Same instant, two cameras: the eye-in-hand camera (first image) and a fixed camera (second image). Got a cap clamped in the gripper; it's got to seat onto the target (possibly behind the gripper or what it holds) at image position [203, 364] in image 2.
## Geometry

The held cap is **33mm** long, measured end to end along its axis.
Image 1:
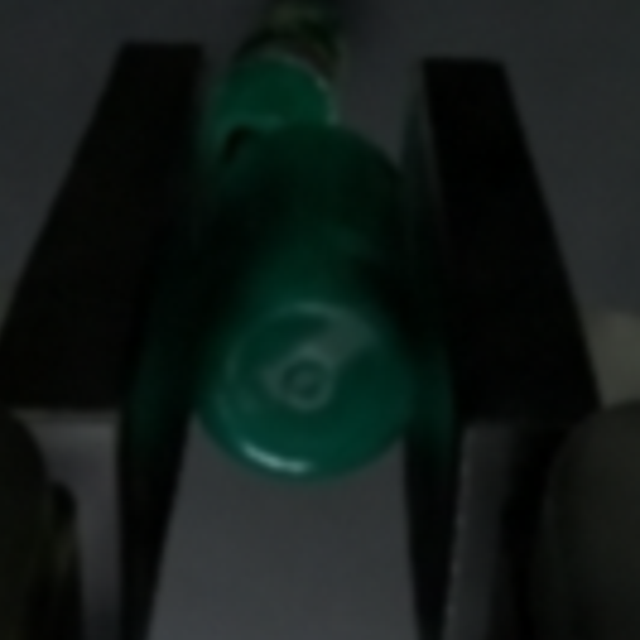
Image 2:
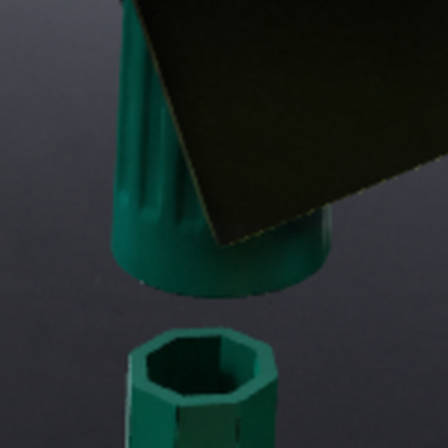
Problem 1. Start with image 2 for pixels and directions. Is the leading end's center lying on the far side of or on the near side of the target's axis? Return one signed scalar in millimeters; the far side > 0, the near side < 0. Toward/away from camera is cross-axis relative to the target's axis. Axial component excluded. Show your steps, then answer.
Image 2: leading end at [223, 245], target at [203, 364]
Image 1: leading end at [312, 216], target at [250, 173]
Let g be the gap along the axis, d the offset away from image 2's camera, and s the offset to the right in image 2
s ≈ 1.2 mm
In image 2 it looks 9.0 mm out along the axis: 0.86 g + 0.5 d = 9.0
In image 1 it looks 6.4 mm across the axis (right is positive): -0.99 d - 0.1 s = 6.4
Solving: g = 14.3 mm, d = -6.6 mm
Answer: -6.6
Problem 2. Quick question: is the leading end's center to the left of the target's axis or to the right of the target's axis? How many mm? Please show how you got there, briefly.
Leading end at [223, 245], target at [203, 364]
Gap along the axis ≈ 14.2 mm
Pushed straight on, it lands at [215, 407]
Its miss has a component of 14.6 px right
Scale that way ≈ 12.19 px/mm
Offset = 14.6 / 12.19 = 1.2 mm
Answer: right, 1.2 mm
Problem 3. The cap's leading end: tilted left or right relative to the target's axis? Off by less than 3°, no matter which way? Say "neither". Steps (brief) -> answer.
Leading end at [223, 245]
10 mm back along its center line: [226, 128]
If it were straight, that would be at [229, 126]
The difference has a component of 2.3 px left
At about 12.99 px/mm, that's 2.3 / 12.99 = 0.2 mm
Its rear end leans asin(0.2 / 10) = 1° that way, so its leading end points right
Answer: neither
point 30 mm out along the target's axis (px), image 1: [215, 266]
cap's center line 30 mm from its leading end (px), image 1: [309, 359]
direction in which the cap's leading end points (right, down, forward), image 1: [-0.05, -0.13, 0.99]
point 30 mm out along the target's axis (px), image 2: [218, 27]
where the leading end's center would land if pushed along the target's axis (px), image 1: [316, 178]
